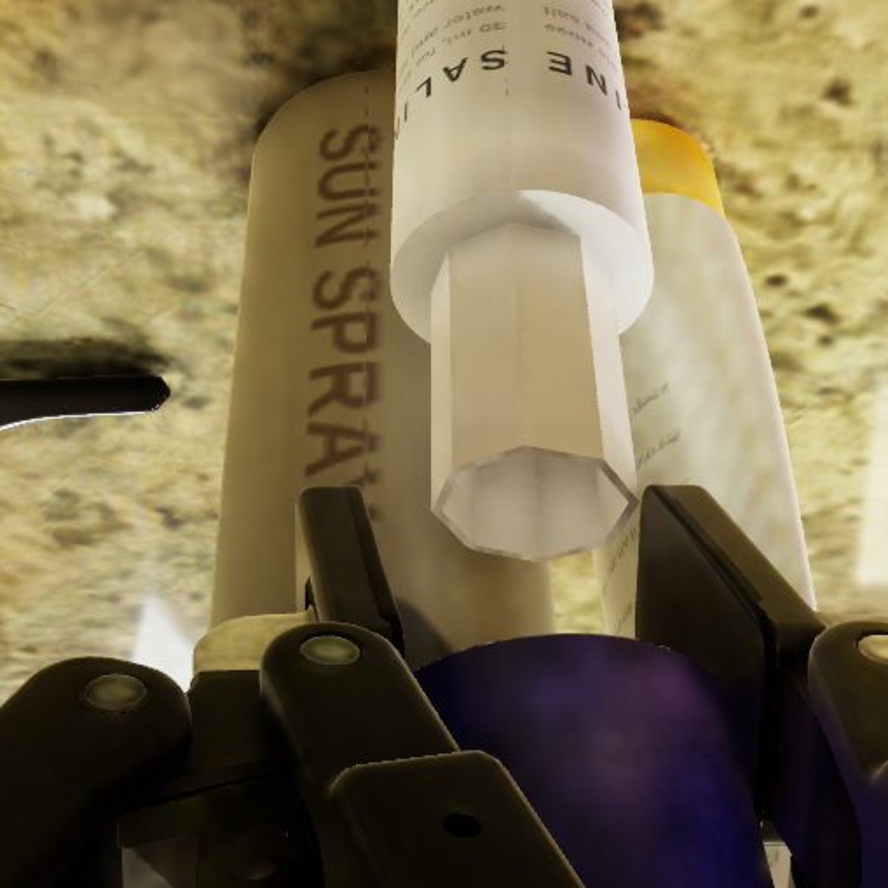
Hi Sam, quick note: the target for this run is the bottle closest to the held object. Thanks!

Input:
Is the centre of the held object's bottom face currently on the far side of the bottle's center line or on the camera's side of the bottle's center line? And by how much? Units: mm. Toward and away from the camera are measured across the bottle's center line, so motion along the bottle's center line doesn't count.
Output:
3.8 mm to the camera's side
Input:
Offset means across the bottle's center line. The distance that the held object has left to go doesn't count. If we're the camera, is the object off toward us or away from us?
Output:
toward us
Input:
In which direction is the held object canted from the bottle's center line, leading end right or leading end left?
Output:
left
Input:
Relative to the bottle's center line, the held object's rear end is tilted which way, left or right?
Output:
right
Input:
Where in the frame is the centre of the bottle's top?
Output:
[533, 506]
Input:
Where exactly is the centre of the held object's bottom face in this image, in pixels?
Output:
[544, 721]
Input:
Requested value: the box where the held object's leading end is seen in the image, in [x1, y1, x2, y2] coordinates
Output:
[370, 630, 723, 797]
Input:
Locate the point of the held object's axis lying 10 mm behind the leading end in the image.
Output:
[561, 818]
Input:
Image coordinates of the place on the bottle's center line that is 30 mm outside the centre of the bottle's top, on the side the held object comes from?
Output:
[548, 751]
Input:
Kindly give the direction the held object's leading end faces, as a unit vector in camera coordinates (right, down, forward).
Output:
[0.02, -0.69, 0.73]
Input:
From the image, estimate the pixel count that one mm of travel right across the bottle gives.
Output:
8.7
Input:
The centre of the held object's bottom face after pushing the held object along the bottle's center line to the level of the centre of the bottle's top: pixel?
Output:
[529, 488]
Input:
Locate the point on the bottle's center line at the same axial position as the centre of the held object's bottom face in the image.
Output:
[548, 738]
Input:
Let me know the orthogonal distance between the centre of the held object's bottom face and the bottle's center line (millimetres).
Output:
3.8
